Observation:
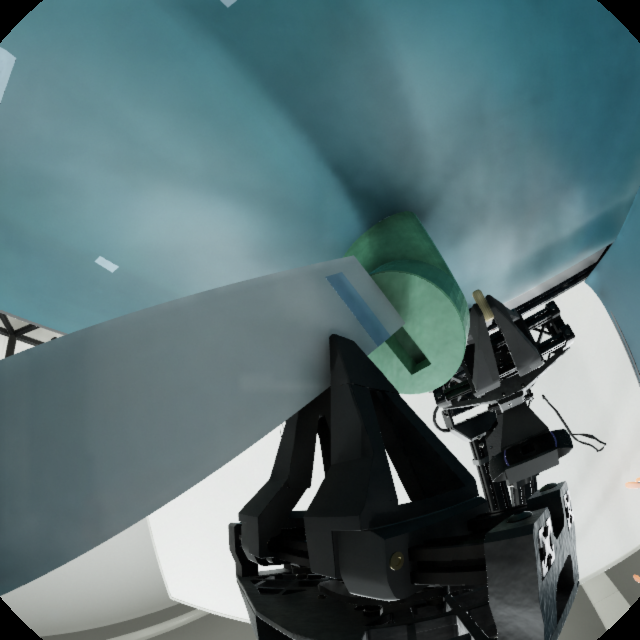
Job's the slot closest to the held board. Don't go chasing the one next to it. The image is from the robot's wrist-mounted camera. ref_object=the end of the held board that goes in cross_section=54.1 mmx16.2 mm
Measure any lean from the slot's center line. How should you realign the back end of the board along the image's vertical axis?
Tilt it down

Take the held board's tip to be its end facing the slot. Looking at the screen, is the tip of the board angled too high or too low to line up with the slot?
Too low

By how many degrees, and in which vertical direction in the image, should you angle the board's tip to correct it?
5° up

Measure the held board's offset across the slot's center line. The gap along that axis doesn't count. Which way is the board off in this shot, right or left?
It's off to the left.

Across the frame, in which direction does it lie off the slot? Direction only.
left

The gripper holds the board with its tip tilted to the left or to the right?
The tip is tilted to the right.

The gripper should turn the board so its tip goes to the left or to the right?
So the tip goes to the left.

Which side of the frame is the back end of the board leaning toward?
Left

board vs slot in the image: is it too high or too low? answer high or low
high

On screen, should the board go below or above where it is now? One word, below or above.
below

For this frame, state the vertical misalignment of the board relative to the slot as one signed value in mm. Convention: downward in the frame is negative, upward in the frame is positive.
+27.5 mm
